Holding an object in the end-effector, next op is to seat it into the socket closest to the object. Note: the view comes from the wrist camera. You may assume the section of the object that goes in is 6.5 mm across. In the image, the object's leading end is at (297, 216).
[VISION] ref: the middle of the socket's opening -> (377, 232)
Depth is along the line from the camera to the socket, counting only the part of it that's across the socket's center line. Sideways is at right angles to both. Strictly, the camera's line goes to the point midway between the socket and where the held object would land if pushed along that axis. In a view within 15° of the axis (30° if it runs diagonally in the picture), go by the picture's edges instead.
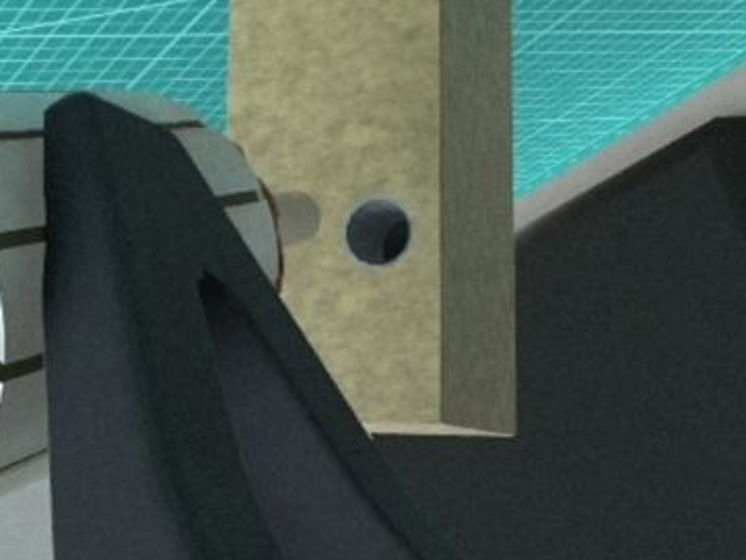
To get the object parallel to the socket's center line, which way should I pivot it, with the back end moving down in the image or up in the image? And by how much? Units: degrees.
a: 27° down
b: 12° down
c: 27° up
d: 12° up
d
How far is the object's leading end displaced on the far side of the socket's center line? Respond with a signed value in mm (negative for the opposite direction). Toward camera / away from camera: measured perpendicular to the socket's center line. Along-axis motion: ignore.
1.2
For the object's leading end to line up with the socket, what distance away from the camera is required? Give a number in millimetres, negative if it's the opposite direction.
-1.2
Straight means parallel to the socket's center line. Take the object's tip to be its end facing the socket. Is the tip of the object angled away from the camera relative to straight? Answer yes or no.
yes
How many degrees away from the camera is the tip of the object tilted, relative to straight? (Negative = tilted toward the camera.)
8°
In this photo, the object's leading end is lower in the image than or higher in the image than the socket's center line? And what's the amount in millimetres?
2.3 mm lower
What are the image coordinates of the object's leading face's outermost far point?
(273, 206)
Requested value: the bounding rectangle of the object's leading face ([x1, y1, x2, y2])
[272, 190, 322, 243]
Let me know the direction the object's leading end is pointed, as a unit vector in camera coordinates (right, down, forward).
[0.48, -0.07, 0.88]
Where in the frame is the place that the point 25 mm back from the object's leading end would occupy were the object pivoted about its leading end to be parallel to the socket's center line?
(209, 179)
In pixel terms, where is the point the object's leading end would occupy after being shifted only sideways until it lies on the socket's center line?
(313, 203)
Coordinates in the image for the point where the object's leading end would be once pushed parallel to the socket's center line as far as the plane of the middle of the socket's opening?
(362, 244)
